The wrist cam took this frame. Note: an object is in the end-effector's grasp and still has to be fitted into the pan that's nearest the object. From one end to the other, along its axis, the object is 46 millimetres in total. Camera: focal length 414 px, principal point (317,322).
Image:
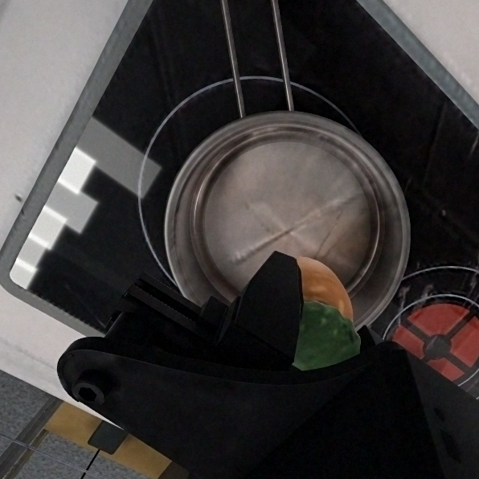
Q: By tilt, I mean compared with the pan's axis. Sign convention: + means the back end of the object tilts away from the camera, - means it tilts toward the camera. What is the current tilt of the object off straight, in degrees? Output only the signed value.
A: -2.2
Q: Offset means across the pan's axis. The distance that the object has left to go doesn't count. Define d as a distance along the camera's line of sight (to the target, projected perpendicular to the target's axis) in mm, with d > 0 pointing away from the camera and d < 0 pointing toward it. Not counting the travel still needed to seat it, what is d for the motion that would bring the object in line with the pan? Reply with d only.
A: -18
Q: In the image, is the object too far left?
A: No
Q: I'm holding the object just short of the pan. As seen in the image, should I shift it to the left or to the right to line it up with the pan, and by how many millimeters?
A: To the left, 3 mm
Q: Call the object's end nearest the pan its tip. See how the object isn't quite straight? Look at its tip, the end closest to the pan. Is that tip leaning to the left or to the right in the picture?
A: Left
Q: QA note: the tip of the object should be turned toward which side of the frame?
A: Right
